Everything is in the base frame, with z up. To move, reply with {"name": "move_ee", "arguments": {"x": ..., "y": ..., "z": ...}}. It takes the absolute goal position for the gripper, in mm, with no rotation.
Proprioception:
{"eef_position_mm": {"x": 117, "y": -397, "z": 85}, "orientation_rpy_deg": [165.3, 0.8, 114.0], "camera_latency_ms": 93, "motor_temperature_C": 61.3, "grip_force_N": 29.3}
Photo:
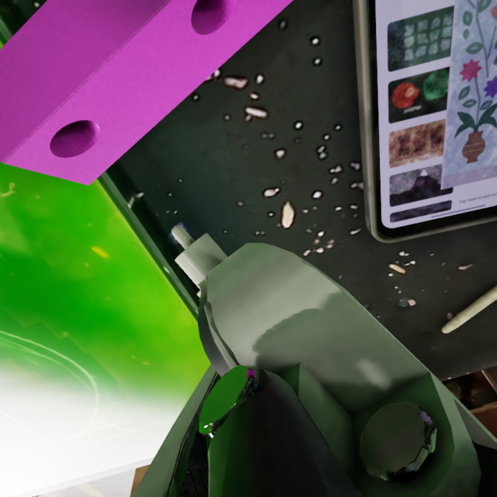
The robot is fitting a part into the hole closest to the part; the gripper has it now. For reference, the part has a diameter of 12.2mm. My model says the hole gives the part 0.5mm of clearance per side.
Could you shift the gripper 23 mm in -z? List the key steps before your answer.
Now at {"x": 117, "y": -397, "z": 85}
Move by {"x": 0, "y": 0, "z": -23}
x: 117 + 0 = 117
y: -397 + 0 = -397
z: 85 - 23 = 62
Answer: {"name": "move_ee", "arguments": {"x": 117, "y": -397, "z": 62}}
